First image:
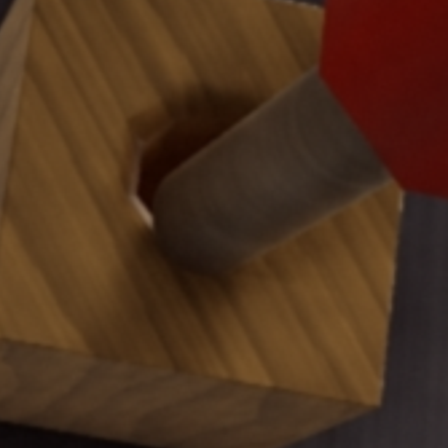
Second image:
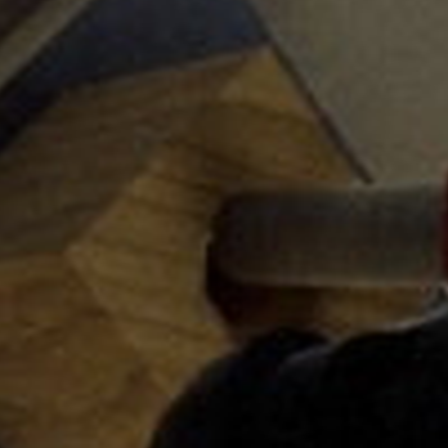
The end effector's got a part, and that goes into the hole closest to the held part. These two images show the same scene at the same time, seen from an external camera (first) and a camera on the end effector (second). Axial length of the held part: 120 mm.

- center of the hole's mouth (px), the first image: (211, 175)
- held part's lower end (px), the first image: (203, 220)
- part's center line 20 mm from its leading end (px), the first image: (316, 147)
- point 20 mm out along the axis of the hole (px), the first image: (296, 97)
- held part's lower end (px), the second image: (247, 236)
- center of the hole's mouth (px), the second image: (261, 272)
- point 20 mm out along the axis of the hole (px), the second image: (402, 254)
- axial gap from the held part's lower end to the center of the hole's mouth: 1.0 mm
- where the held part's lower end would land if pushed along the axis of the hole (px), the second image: (241, 237)
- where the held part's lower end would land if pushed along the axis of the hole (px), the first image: (200, 223)
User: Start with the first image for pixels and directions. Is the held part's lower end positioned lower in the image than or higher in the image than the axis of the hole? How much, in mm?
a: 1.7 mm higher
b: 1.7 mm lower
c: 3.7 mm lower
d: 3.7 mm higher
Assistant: c
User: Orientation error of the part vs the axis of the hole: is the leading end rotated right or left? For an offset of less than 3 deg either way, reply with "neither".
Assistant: left
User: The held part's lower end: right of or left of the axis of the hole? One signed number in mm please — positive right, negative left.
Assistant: -0.9
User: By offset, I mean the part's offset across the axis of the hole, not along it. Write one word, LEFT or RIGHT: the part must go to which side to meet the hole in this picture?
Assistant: RIGHT
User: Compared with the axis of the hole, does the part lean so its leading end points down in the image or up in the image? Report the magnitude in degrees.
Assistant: 0 deg
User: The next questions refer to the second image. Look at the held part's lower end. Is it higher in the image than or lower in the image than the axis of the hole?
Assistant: higher
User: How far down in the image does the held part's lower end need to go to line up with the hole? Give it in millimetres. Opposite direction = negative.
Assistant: +3.4
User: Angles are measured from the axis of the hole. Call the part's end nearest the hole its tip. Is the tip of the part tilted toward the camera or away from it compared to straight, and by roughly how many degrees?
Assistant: Away from the camera, 4°
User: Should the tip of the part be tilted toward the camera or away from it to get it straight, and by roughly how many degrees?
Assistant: Toward the camera, 4°
